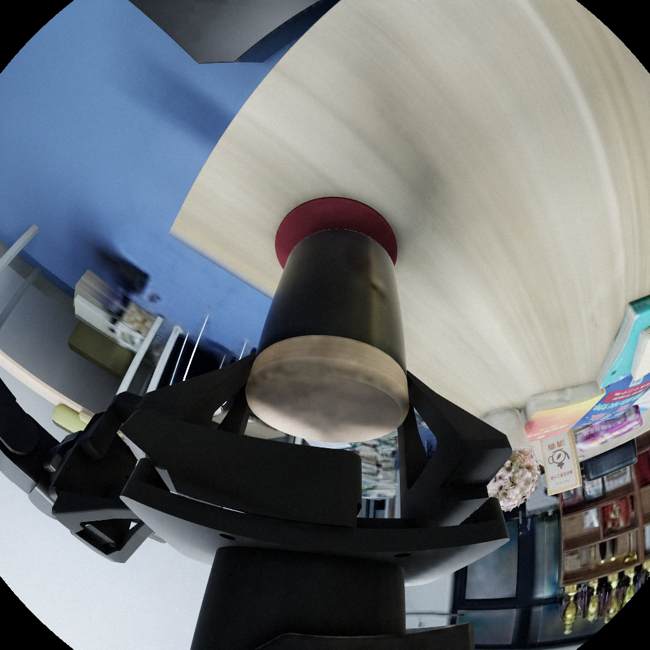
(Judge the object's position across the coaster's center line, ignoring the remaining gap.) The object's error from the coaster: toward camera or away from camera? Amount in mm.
Away from camera, 5.5 mm.
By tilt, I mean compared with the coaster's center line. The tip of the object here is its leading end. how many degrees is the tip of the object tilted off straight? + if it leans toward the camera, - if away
-5°
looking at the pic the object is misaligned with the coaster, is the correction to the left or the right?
to the left
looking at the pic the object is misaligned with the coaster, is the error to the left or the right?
to the right
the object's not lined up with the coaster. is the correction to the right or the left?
to the left
